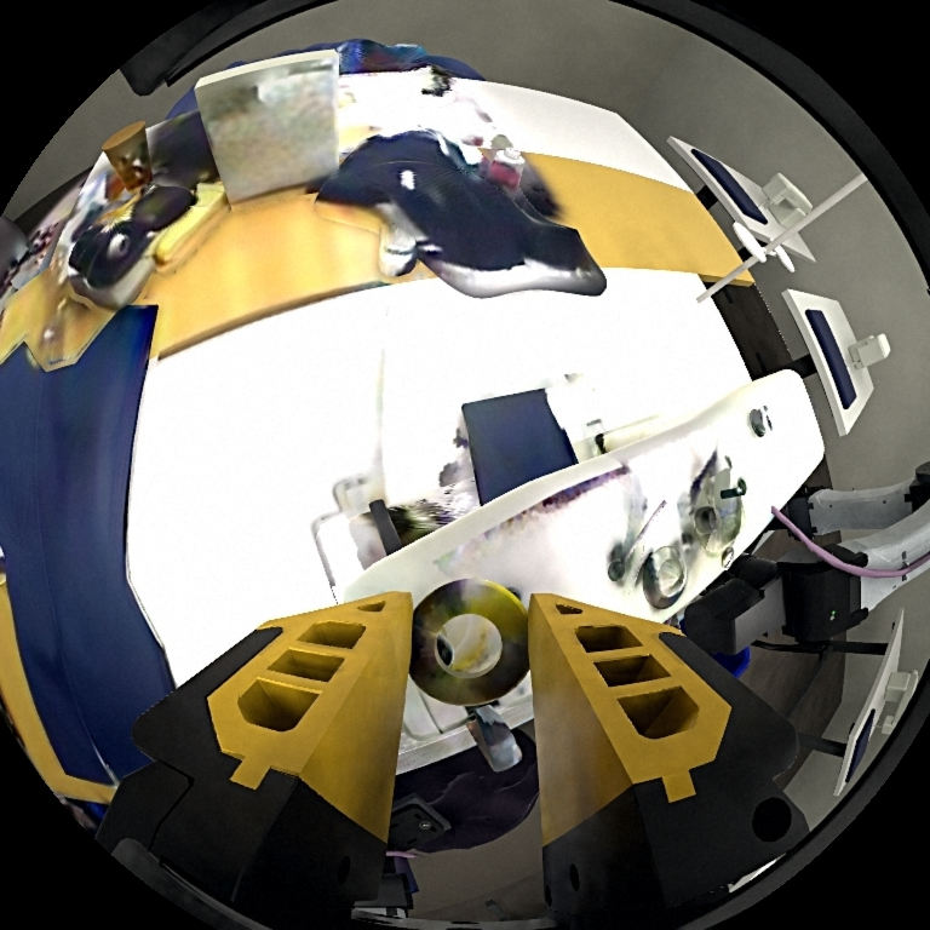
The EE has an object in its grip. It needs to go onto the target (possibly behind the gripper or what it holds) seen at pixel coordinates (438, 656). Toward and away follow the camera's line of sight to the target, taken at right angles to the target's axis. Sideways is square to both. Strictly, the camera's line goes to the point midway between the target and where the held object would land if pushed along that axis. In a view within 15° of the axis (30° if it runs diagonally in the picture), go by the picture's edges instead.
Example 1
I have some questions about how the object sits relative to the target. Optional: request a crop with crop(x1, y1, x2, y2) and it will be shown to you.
crop(370, 570, 590, 790)
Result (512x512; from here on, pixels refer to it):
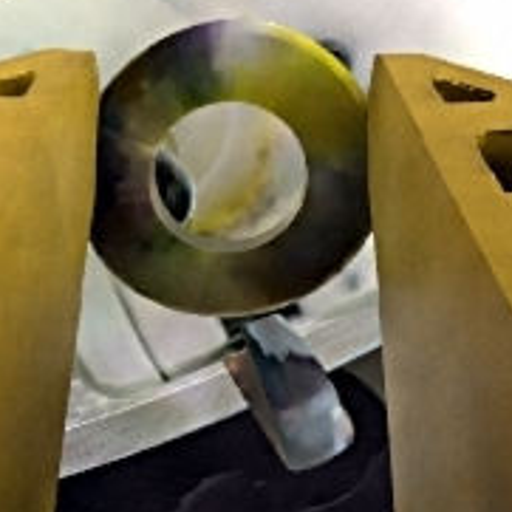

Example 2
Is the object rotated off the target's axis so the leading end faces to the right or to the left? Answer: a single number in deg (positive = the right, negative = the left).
+11

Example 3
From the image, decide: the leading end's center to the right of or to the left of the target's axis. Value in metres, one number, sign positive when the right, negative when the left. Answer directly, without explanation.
+0.0096

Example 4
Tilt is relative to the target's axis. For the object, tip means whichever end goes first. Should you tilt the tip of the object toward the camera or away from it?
toward

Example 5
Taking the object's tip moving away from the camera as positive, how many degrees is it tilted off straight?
12°

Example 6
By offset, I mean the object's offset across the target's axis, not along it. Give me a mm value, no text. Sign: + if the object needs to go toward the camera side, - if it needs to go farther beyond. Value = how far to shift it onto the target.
-4.9

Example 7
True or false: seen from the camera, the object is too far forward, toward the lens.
True
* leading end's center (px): [226, 167]
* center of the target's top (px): [158, 201]
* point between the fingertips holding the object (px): [233, 91]
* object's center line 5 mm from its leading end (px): [225, 177]
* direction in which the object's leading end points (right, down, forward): [0.03, 0.26, 0.97]
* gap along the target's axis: 0.0163 m
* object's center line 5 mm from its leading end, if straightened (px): [237, 179]
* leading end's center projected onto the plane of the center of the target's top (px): [196, 136]
